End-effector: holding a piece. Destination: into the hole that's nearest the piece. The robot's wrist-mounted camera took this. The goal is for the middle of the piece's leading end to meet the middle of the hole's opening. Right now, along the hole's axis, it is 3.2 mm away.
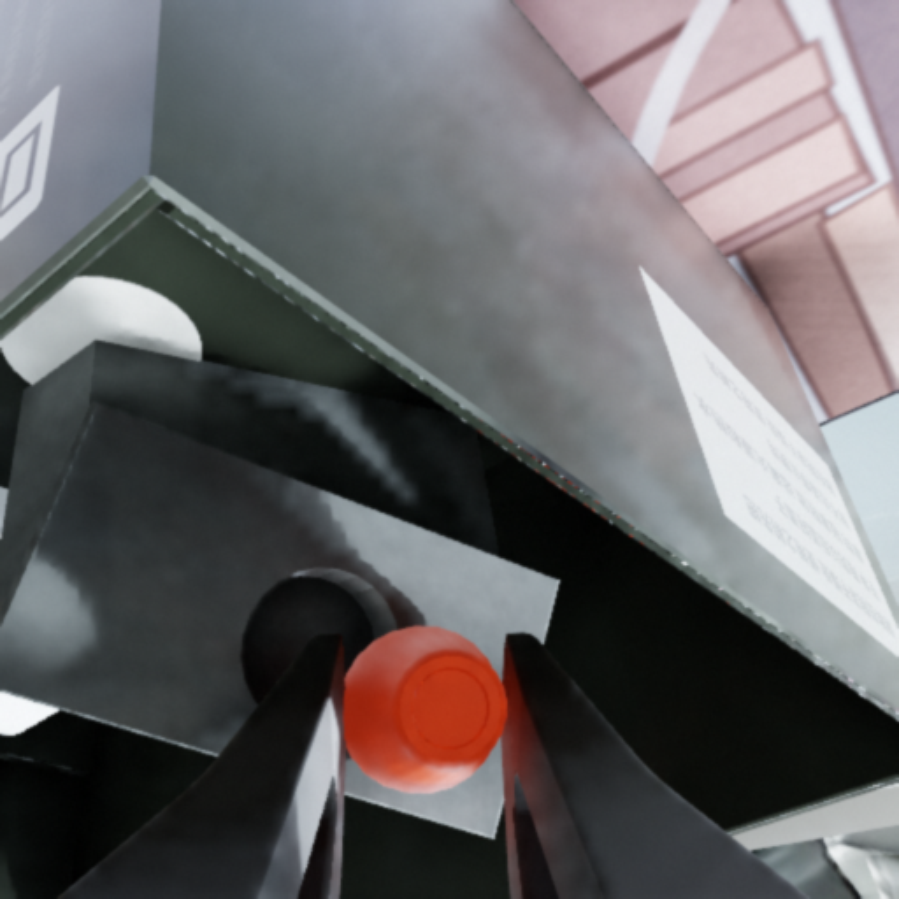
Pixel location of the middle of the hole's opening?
(322, 650)
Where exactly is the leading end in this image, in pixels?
(417, 708)
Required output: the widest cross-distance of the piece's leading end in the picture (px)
165
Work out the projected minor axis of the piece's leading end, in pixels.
156
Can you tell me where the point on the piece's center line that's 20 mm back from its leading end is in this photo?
(432, 708)
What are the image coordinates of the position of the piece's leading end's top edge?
(415, 626)
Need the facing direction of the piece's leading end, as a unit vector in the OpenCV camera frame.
[-0.11, 0.24, 0.96]
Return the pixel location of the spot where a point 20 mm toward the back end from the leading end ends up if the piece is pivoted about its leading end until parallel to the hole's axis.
(483, 711)
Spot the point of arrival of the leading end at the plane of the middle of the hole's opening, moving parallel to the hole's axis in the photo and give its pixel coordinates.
(408, 707)
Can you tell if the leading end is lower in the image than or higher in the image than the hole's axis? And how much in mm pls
6.9 mm lower
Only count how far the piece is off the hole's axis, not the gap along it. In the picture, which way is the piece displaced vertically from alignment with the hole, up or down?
Down
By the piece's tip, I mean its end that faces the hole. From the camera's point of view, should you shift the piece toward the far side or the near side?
The near side
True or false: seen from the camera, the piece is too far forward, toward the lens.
False
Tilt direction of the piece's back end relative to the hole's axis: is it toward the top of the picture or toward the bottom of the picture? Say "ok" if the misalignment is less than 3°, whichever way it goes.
ok
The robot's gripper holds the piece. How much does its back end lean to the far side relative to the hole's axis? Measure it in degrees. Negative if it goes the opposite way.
-15
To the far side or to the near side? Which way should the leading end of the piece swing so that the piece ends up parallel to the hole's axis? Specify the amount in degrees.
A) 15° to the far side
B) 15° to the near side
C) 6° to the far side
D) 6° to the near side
B
